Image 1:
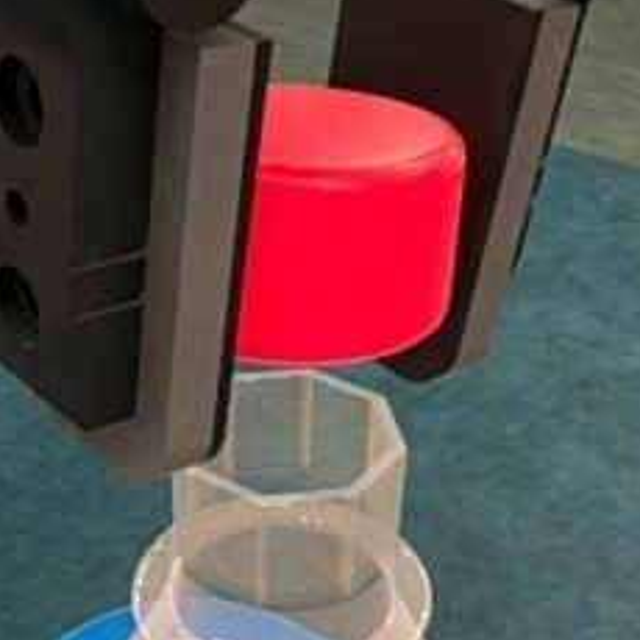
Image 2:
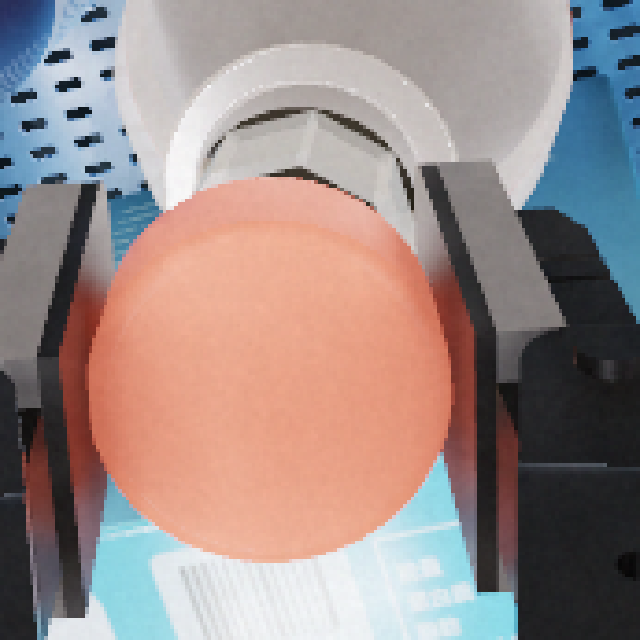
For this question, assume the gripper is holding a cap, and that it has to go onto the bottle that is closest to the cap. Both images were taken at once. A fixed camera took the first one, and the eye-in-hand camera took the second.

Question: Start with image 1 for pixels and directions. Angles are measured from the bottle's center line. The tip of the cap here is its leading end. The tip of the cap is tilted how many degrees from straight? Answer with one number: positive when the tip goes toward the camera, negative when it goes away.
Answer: +8°
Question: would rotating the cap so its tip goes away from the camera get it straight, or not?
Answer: yes
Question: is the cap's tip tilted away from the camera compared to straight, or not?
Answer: no
